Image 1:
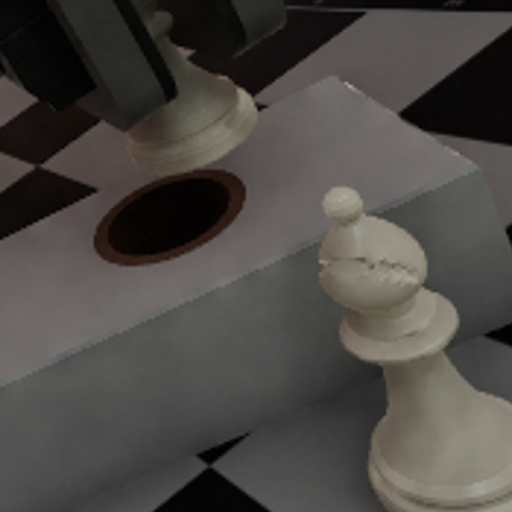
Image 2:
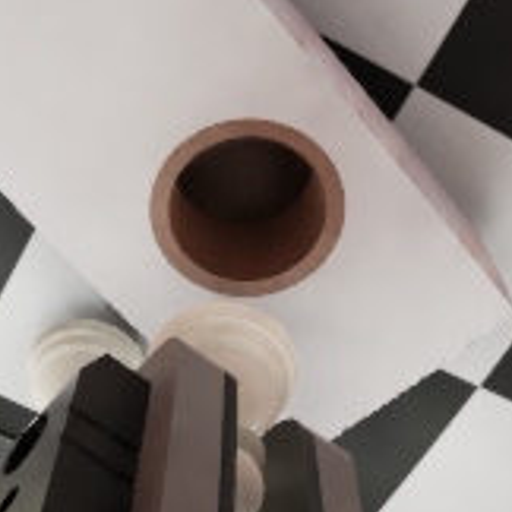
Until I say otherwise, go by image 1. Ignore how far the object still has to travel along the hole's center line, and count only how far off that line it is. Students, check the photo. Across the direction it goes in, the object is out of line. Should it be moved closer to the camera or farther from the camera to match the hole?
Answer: Farther
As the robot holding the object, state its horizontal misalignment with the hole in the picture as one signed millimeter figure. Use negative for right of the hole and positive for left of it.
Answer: -7.8 mm
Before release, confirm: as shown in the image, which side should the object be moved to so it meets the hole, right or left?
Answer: Left
